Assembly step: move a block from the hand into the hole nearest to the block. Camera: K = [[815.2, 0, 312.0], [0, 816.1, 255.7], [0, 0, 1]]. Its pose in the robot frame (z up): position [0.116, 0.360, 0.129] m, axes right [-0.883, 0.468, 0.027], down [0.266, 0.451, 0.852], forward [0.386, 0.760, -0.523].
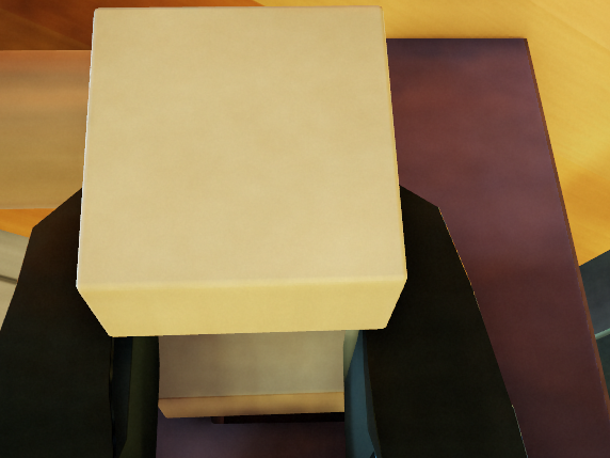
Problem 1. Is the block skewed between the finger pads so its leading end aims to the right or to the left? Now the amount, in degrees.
0°

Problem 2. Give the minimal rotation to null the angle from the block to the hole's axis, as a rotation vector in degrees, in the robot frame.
[9, -5, 1]

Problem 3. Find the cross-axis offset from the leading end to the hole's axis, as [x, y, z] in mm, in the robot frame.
[-6.6, 3.7, -0.1]

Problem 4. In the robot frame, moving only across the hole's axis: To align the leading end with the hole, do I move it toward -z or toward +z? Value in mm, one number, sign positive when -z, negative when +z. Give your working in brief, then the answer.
Move to the right ≈ 7.6 mm, along [-0.87, 0.49, -0.02]
Move further from the camera ≈ -0.1 mm, along [0.02, -0.01, -1.00]
z: 7.6 × -0.02 + -0.1 × -1.0 = -0.1 mm
So: 0.1

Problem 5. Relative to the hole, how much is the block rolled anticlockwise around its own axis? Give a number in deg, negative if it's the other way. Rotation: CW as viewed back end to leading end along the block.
1

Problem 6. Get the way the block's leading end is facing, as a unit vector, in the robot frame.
[0.49, 0.85, -0.18]

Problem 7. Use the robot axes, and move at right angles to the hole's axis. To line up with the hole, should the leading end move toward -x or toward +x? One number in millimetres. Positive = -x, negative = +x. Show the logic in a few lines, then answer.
Move to the right ≈ 7.6 mm, along [-0.87, 0.49, -0.02]
Move further from the camera ≈ -0.1 mm, along [0.02, -0.01, -1.00]
x: 7.6 × -0.87 + -0.1 × 0.02 = -6.6 mm
So: 6.6

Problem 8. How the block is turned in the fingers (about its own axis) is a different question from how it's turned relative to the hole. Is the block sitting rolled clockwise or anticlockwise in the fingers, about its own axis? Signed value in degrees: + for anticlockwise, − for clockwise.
1

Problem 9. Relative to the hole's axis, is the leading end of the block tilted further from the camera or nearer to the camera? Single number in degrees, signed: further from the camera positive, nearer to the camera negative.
10

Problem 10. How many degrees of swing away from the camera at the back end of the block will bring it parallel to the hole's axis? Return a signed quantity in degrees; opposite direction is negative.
10

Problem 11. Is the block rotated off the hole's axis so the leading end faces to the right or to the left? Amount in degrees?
left, 1°
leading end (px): (256, 324)
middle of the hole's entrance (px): (302, 335)
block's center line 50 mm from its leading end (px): (245, 188)
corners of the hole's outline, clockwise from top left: (217, 258), (384, 256), (397, 420), (211, 423)
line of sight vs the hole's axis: 26°
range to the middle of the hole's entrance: 13.6 cm
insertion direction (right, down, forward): [-0.02, 0.52, 0.85]
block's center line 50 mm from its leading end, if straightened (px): (239, 117)
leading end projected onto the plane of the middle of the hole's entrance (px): (257, 336)
